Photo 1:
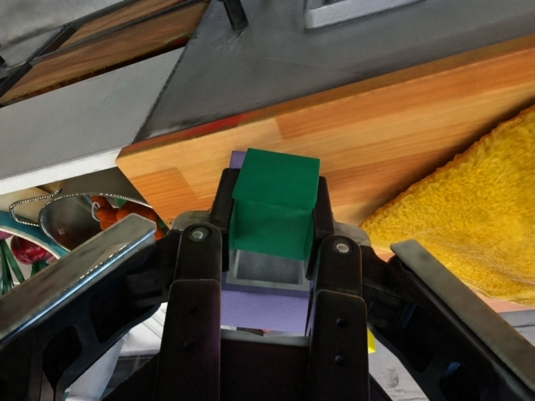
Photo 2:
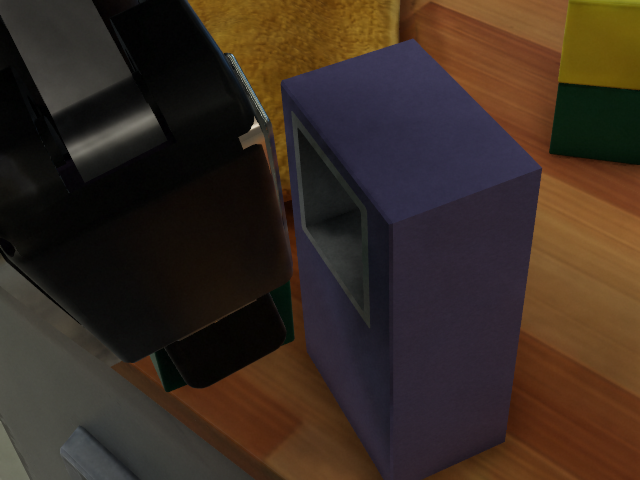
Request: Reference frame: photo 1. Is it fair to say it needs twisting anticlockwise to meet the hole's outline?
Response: Yes
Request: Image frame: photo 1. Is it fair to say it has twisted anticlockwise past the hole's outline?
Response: No
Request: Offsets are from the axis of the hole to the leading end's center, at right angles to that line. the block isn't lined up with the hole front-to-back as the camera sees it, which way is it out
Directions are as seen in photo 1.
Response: back, away from the camera
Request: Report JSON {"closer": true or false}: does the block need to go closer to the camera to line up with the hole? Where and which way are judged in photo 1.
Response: {"closer": true}
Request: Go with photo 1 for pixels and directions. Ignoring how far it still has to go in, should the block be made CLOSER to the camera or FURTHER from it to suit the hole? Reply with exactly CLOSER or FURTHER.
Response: CLOSER
